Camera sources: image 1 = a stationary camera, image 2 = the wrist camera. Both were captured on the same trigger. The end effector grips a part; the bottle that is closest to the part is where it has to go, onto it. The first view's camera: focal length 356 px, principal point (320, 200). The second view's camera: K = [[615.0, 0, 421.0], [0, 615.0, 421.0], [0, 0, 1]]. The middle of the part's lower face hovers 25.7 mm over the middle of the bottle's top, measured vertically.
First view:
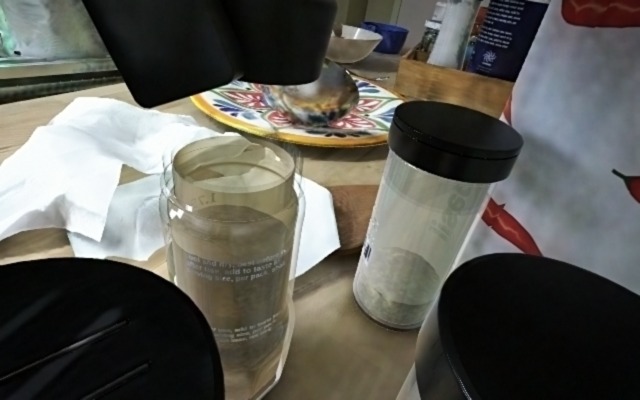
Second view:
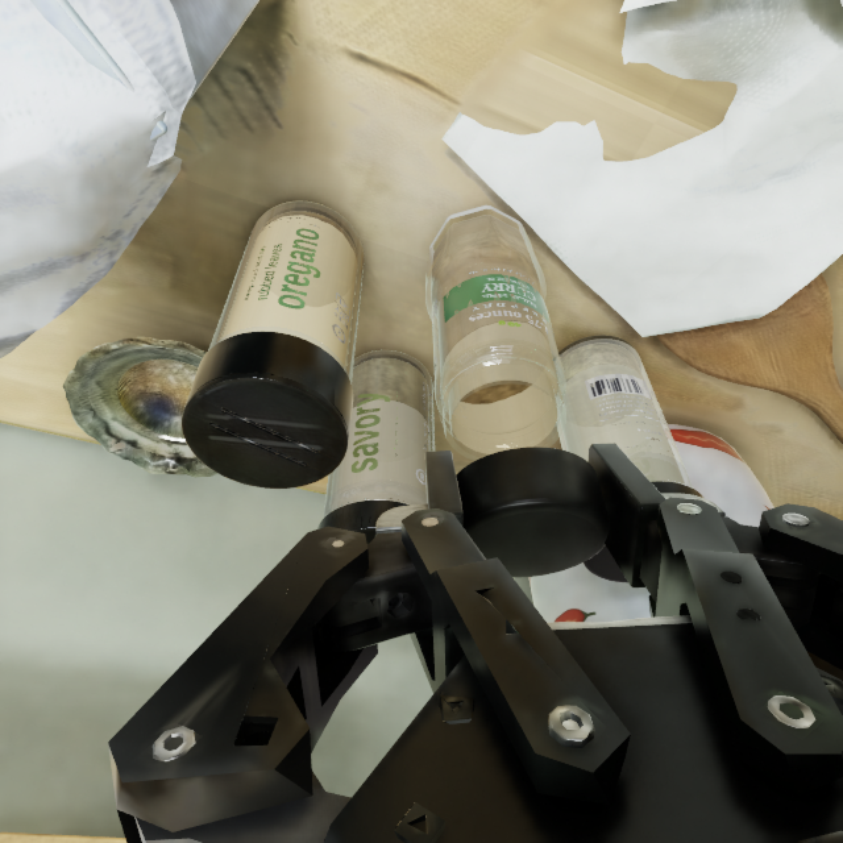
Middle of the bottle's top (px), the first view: (236, 154)
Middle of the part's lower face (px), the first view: (237, 54)
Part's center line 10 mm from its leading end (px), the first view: (242, 7)
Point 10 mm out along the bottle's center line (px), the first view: (236, 119)
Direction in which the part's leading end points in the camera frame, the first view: [-0.24, 0.81, 0.54]
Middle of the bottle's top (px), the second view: (504, 424)
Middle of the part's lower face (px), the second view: (521, 490)
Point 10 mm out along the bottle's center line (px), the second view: (508, 449)
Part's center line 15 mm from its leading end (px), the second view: (529, 539)
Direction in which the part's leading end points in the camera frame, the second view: [-0.03, -0.78, 0.62]
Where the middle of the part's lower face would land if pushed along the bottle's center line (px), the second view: (510, 422)
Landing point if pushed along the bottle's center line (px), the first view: (236, 151)
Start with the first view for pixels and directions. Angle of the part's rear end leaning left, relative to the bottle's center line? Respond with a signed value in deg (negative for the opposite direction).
-6
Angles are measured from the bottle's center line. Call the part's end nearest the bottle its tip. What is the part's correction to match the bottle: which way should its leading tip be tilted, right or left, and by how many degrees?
Right, 6 degrees
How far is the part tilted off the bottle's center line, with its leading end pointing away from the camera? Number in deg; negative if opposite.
1
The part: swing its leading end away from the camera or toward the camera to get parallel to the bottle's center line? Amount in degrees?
Toward, 1 degree
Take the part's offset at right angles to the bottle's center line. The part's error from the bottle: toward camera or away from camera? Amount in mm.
Away from camera, 2 mm.
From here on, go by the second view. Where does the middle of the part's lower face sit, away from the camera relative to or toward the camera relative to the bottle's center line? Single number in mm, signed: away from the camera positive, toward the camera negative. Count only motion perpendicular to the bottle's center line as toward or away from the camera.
0
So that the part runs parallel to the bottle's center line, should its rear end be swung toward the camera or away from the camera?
Toward
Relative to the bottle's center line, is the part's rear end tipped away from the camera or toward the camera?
Away
